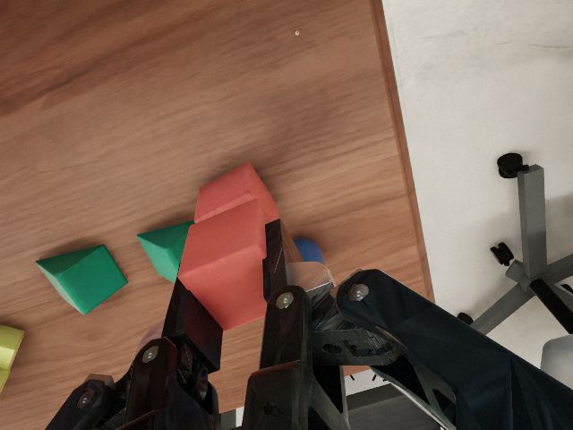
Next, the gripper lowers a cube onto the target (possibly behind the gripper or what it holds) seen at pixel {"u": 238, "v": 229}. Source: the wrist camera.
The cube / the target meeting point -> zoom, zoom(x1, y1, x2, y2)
zoom(120, 100, 350, 330)
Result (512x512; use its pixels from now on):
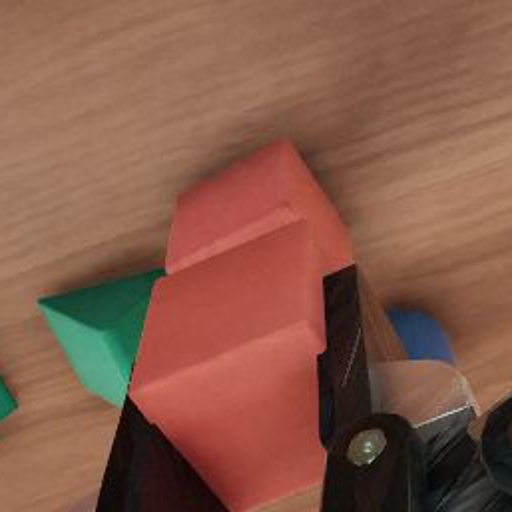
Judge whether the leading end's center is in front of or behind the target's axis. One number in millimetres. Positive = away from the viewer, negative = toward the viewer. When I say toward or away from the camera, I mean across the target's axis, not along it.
-11.9
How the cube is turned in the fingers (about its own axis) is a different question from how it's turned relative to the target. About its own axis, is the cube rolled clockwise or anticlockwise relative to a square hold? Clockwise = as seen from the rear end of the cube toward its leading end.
clockwise
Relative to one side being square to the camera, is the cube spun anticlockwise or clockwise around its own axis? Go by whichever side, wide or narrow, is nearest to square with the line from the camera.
anticlockwise
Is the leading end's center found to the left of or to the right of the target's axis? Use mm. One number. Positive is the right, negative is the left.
+0.7
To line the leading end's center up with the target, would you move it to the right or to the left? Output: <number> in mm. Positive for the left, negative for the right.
+0.7
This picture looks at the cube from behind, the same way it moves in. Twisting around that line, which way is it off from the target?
Clockwise.
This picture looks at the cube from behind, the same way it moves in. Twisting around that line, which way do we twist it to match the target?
Counterclockwise.
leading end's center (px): [268, 311]
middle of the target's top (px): [264, 289]
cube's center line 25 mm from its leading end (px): [267, 409]
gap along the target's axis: 23.6 mm
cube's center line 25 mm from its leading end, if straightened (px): [269, 411]
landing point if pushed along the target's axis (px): [268, 239]
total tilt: 1.1°
